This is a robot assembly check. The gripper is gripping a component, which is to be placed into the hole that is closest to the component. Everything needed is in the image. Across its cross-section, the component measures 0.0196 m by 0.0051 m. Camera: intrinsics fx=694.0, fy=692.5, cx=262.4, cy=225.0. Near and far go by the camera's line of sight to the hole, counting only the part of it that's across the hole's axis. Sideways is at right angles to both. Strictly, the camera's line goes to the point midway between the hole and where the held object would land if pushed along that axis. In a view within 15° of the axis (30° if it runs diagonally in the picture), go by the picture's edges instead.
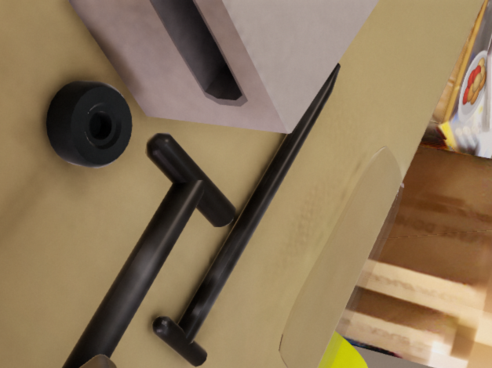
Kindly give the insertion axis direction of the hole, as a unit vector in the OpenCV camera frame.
[0.49, -0.77, 0.42]
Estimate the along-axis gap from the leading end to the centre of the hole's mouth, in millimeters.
17.4 mm
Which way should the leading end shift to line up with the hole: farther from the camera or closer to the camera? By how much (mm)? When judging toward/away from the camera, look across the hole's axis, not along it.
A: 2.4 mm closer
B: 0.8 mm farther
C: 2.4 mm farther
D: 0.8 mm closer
D
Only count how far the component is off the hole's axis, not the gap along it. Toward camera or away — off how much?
0.8 mm away from the camera.
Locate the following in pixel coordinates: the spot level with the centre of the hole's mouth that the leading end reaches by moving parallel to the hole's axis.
(253, 94)
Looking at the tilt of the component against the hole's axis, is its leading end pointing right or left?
left
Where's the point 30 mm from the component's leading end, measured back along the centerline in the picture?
(102, 336)
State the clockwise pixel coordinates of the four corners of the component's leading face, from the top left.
(151, 128), (170, 125), (243, 208), (224, 209)
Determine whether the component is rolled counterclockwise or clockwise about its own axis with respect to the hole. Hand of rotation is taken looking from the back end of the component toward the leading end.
counterclockwise
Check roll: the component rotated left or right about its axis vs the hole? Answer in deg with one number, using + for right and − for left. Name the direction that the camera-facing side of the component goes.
-10
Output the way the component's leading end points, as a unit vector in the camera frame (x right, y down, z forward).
[0.40, -0.80, 0.45]
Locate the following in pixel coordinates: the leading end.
(199, 170)
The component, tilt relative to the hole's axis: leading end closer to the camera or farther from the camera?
farther
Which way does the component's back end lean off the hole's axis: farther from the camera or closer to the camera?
closer
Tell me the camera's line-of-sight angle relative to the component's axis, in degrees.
62°
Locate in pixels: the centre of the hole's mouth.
(197, 45)
